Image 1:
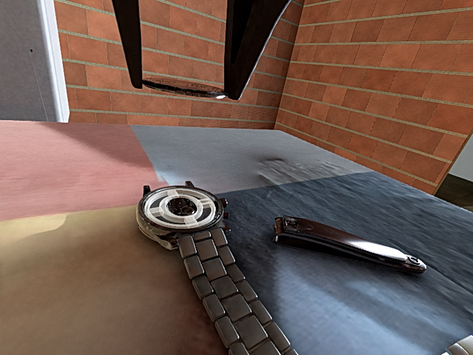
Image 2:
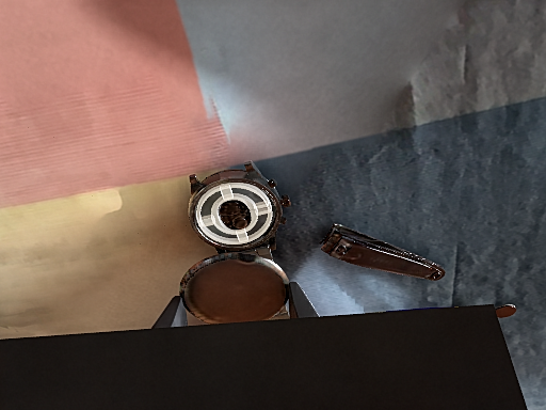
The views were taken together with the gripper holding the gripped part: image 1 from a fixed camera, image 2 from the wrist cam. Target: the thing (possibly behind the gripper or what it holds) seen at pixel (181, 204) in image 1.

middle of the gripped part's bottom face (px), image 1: (186,90)
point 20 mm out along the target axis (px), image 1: (184,170)
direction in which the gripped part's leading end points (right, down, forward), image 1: [-0.16, 0.89, 0.43]
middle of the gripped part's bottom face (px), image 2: (235,290)
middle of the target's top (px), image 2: (234,216)
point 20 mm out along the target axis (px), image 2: (235,245)
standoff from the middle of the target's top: 56 mm
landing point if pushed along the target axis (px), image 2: (233,199)
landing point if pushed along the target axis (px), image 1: (179,194)
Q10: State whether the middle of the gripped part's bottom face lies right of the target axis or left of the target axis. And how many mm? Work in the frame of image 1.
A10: 1 mm left
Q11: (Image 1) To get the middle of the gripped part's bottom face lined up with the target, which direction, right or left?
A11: right
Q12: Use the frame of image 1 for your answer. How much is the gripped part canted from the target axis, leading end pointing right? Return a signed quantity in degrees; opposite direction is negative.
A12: 1
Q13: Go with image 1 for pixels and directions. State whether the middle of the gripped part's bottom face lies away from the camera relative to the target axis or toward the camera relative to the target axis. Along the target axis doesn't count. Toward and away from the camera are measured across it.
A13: away
